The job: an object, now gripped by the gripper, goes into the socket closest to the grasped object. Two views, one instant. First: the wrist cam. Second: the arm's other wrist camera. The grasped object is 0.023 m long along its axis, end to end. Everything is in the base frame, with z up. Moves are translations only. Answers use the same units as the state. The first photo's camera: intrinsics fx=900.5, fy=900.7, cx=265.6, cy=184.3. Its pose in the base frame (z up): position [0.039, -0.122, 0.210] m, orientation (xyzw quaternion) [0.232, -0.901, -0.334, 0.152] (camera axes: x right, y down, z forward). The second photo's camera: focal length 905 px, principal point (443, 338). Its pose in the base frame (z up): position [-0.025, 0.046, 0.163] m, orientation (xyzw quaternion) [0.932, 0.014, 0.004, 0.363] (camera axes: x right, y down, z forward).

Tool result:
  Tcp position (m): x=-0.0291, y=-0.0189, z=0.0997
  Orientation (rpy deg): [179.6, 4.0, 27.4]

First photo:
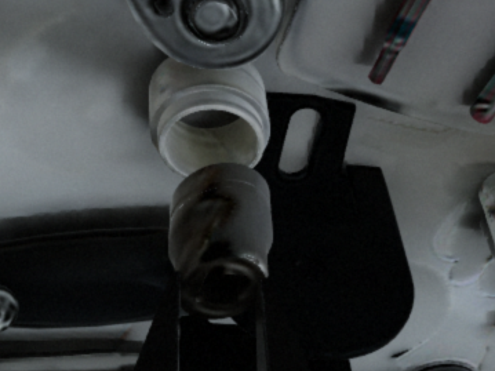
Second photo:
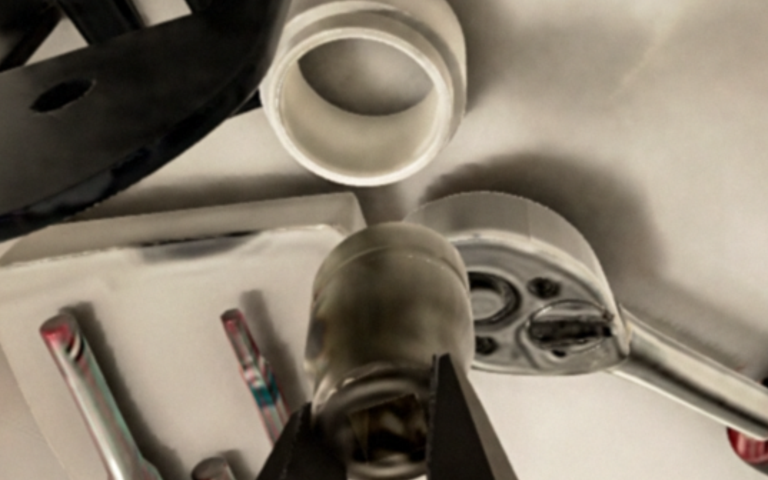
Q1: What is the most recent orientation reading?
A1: [179.6, 4.0, 27.4]
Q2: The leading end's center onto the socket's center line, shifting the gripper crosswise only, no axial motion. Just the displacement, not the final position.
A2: x=-0.0051, y=0.0081, z=0.0000
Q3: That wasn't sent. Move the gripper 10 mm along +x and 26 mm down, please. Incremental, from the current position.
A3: x=0.0100, y=0.0000, z=-0.0260
